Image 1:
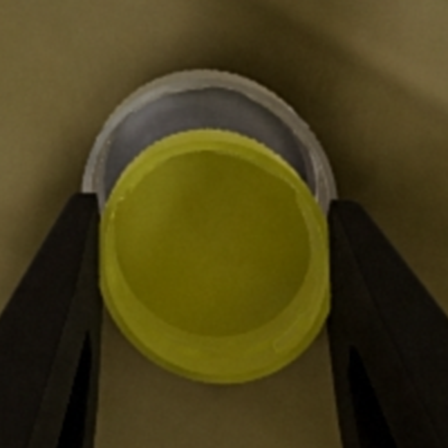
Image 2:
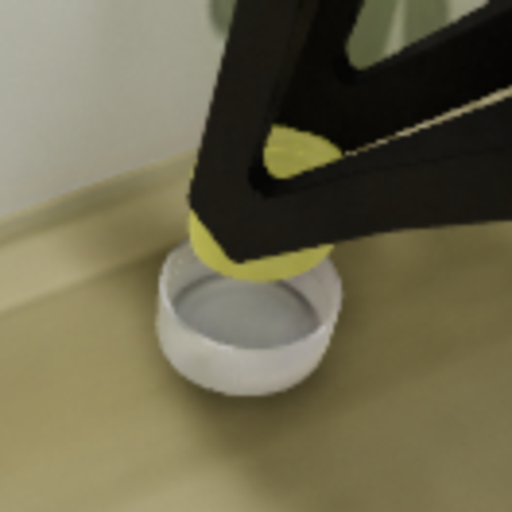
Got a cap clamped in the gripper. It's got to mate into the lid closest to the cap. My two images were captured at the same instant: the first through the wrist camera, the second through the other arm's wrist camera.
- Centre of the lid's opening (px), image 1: [206, 204]
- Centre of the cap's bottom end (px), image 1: [209, 233]
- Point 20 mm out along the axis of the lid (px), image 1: [214, 259]
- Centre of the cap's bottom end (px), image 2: [261, 233]
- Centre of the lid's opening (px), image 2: [250, 285]
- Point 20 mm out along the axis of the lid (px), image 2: [270, 184]
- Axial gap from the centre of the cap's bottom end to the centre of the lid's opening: 11.0 mm
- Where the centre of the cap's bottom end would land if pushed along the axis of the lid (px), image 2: [251, 285]
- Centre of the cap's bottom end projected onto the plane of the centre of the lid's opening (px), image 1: [206, 206]

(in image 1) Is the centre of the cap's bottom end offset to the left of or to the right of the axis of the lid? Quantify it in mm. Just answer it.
Left, 0.1 mm

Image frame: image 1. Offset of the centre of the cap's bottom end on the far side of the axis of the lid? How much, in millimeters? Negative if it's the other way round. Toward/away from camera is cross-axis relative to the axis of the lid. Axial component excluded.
0.3

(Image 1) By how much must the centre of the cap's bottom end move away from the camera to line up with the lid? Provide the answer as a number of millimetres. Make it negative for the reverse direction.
-0.3

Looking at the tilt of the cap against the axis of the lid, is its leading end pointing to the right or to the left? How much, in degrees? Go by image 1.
0 degrees

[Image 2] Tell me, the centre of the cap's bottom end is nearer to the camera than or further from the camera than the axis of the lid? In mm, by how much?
Nearer, 0.2 mm
